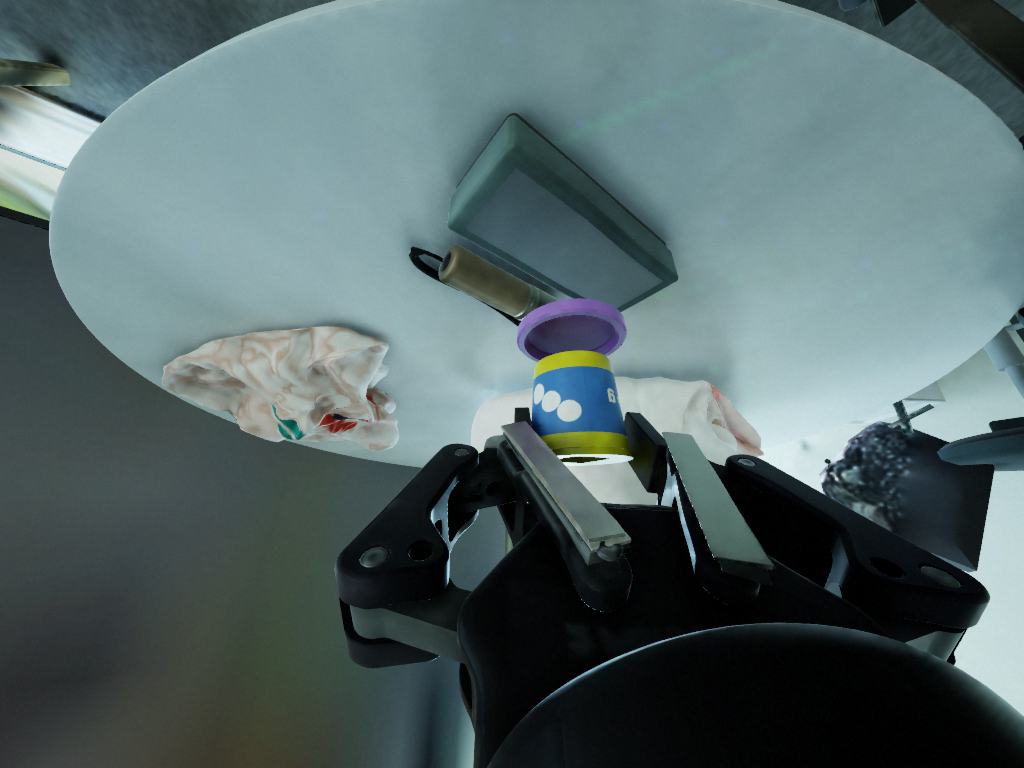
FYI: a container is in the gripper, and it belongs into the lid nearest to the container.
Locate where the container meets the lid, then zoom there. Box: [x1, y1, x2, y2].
[480, 270, 680, 470]
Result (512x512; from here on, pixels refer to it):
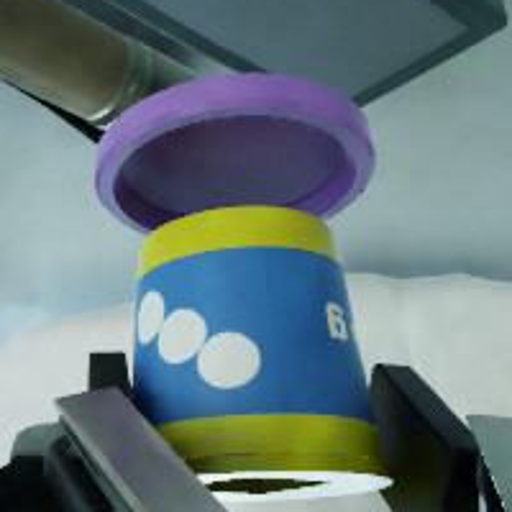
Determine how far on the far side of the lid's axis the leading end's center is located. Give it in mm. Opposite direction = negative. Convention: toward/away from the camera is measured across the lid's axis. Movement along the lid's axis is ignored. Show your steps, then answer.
Leading end at (234, 244), lid at (231, 185)
Gap along the axis ≈ 6.0 mm
Pushed straight in, it lands at (233, 218)
Its miss has a component of 32.6 px away from the camera
Scale that way ≈ 2.58 px/mm
Offset = 32.6 / 2.58 = 12.6 mm
Final answer: 12.6
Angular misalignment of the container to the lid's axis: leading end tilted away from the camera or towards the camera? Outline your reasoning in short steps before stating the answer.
If it were straight, the container would be seen about 63° from end-on
It's seen about 68° from end-on
Its tail end leans 68 - 63 = 5° away from the camera, so its leading end points towards the camera
Final answer: towards
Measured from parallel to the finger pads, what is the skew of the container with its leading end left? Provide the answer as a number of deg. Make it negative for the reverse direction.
2
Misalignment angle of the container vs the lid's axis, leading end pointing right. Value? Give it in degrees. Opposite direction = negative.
-1
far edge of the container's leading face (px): (236, 277)
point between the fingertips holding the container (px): (240, 398)
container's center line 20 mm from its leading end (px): (242, 342)
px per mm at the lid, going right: 5.4
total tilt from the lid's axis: 5°
